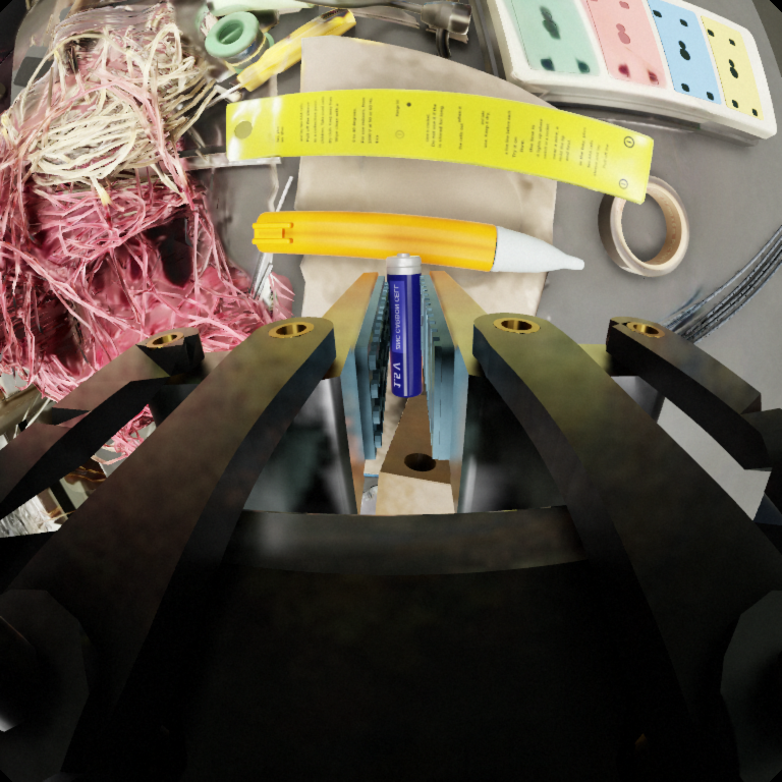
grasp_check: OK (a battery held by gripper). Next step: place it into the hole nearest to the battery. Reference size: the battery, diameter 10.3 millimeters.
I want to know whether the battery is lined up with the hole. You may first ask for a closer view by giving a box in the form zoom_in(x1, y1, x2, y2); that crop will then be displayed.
zoom_in(230, 240, 500, 510)
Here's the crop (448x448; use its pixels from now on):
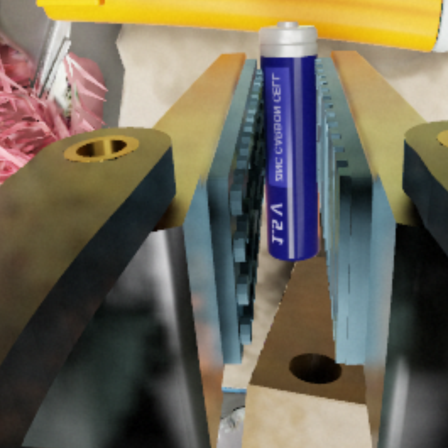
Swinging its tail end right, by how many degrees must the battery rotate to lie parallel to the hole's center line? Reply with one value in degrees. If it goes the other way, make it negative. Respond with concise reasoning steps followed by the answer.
Leading end at [293, 251]
30 mm back along its center line: [289, 100]
If it were straight, that would be at [310, 101]
The difference has a component of 20.1 px left
At about 5.51 px/mm, that's 20.1 / 5.51 = 3.6 mm
Its tail end leans asin(3.6 / 30) = 7° that way, so its leading end points right
Answer: 7
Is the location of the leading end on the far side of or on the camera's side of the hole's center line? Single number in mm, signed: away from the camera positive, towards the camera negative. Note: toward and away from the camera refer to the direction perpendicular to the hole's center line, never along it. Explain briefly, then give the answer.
Leading end at [293, 251], hole at [315, 368]
Gap along the axis ≈ 32.2 mm
Pushed straight in, it lands at [278, 384]
Its miss has a component of 21.3 px towards the camera
Scale that way ≈ 2.49 px/mm
Offset = 21.3 / 2.49 = 8.6 mm
Answer: -8.6
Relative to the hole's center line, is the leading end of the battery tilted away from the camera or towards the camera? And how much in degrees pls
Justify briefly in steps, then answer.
If it were straight, the battery would be seen about 67° from end-on
It's seen about 66° from end-on
Its tail end leans 67 - 66 = 1° towards the camera, so its leading end points away from the camera
Answer: Away, 1°
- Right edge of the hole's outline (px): [342, 371]
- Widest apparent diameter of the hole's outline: 54 px
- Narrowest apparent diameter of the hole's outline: 30 px
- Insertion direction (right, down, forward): [-0.09, 0.91, 0.40]
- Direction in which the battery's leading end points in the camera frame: [0.04, 0.92, 0.40]
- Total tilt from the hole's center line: 7°
